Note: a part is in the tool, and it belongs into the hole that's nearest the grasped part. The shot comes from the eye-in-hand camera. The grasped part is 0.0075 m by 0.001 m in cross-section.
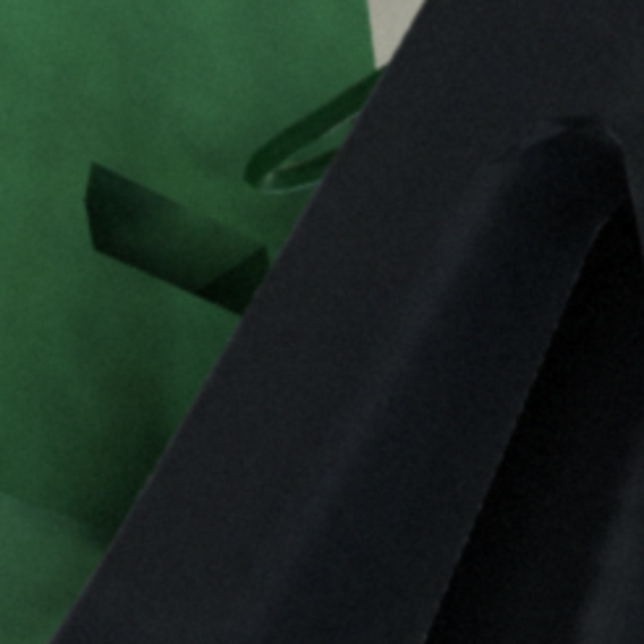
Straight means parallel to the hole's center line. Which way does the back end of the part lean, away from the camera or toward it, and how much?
Away from the camera, 2 degrees.
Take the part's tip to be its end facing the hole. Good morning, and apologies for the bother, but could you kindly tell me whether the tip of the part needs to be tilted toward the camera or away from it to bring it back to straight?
Away
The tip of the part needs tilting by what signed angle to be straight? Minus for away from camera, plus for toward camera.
-2°
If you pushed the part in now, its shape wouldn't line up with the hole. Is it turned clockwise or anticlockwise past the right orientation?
It's turned anticlockwise past it.
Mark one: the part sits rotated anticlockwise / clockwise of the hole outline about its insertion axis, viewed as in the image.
anticlockwise
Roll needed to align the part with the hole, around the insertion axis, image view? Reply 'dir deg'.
cw 27
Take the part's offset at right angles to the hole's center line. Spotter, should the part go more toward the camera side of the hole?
Yes
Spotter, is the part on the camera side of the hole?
No
